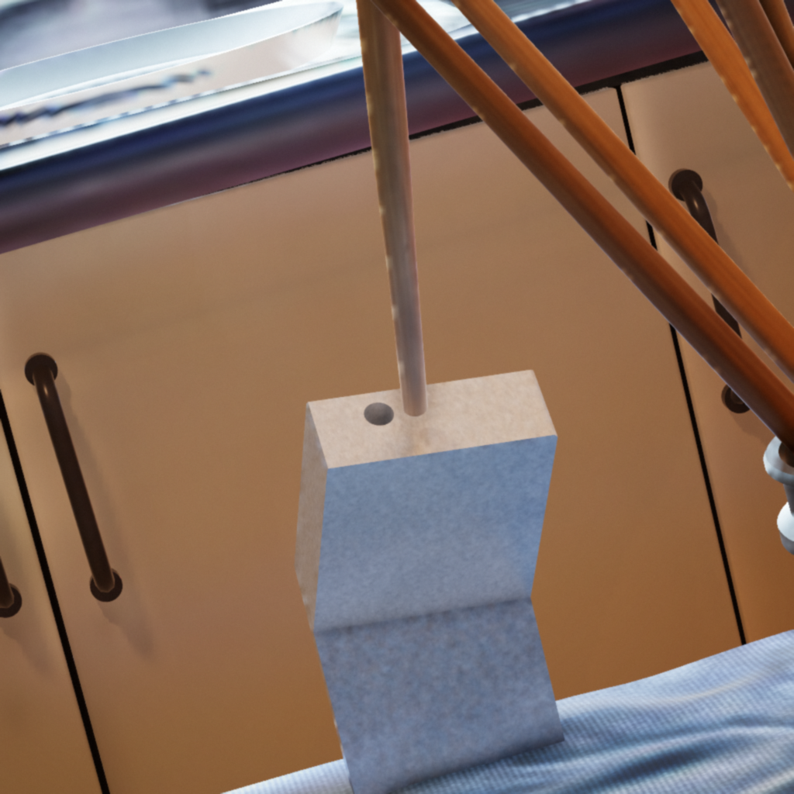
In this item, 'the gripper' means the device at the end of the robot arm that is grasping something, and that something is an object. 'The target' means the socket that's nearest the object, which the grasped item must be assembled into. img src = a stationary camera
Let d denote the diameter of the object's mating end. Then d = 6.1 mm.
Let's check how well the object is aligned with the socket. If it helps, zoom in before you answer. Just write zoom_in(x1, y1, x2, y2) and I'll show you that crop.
zoom_in(300, 340, 480, 520)
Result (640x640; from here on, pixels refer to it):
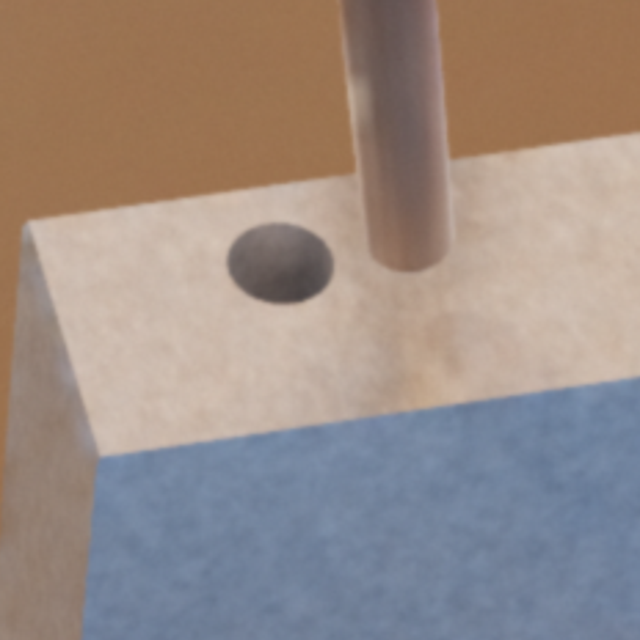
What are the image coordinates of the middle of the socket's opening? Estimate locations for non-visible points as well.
(280, 263)
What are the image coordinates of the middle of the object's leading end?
(410, 247)
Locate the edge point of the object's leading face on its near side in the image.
(407, 284)
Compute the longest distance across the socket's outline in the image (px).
108 px
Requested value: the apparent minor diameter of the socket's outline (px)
81 px
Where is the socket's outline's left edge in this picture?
(226, 257)
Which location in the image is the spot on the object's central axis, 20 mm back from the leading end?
(393, 66)
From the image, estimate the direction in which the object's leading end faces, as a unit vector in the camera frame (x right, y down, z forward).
[0.06, 0.57, 0.82]
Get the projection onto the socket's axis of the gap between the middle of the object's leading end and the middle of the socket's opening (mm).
4 mm
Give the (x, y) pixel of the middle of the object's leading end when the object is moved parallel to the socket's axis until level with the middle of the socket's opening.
(405, 291)
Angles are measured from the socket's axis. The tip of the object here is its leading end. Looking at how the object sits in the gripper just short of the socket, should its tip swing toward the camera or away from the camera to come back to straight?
Its tip should swing 7° toward the camera.
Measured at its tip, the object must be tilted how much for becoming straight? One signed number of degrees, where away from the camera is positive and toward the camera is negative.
-7°
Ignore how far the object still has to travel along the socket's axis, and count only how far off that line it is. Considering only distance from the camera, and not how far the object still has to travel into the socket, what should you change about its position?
Move it farther from the camera
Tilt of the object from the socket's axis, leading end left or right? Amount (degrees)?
right, 7°
